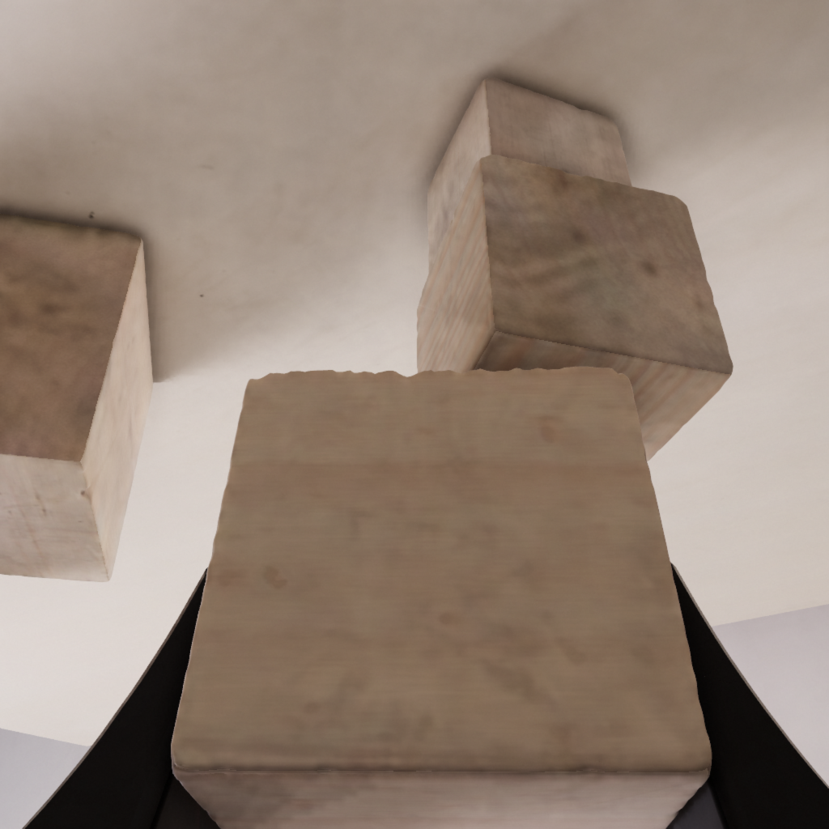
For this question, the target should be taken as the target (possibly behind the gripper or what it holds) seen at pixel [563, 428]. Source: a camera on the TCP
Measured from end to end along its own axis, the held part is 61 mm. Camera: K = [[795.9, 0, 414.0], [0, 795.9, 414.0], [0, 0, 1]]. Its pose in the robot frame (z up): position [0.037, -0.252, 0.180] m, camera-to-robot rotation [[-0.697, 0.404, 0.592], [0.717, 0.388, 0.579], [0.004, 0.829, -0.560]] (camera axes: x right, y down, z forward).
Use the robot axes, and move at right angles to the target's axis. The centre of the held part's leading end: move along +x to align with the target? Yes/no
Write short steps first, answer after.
Move right ≈ 25.2 mm, along [-0.79, 0.62, 0.00]
Move farther from the camera ≈ 9.8 mm, along [0.62, 0.79, 0.00]
x: 25.2 × -0.79 + 9.8 × 0.62 = -13.8 mm
So: No
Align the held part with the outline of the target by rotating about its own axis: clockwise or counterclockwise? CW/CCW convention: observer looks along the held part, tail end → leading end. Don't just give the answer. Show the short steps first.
Across its leading end, its midline runs from (276, 480) to (601, 476)
Matched to the target, that would run from (275, 450) to (587, 504)
So it's rolled about 18° counterclockwise
So: Clockwise
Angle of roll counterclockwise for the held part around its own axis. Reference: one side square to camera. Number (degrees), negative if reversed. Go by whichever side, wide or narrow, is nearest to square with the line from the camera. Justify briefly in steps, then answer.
Across its leading end, its midline runs from (276, 480) to (601, 476)
Square to the camera, that would run from (275, 478) to (601, 478)
So it's rolled about 1° counterclockwise
So: +1
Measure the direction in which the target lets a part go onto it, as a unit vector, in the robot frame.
[0.00, 0.00, -1.00]
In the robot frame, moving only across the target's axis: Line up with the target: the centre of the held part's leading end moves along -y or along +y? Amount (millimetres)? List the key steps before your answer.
Move right ≈ 25.2 mm, along [-0.79, 0.62, 0.00]
Move farther from the camera ≈ 9.8 mm, along [0.62, 0.79, 0.00]
y: 25.2 × 0.62 + 9.8 × 0.79 = 23.4 mm
So: +y, 23.4 mm
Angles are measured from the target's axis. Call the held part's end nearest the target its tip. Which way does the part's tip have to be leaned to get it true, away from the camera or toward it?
Toward
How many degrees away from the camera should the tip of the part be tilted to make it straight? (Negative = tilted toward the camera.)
-6°
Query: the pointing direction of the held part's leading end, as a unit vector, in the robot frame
[0.06, 0.09, -0.99]
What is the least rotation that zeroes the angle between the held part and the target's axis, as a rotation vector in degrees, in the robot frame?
[-5, 4, 0]
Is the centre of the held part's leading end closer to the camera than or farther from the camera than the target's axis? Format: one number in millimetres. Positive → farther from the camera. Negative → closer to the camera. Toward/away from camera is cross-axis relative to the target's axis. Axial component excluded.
-9.8
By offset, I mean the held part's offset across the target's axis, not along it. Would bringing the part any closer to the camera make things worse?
Yes
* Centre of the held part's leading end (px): (437, 478)
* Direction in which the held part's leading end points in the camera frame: [0.01, -0.76, 0.64]
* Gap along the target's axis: 15.3 mm
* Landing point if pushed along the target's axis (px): (435, 411)
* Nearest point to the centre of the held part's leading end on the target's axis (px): (572, 494)
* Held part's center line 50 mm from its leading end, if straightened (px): (444, 766)
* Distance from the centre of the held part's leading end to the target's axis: 27.0 mm
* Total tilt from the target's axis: 6°
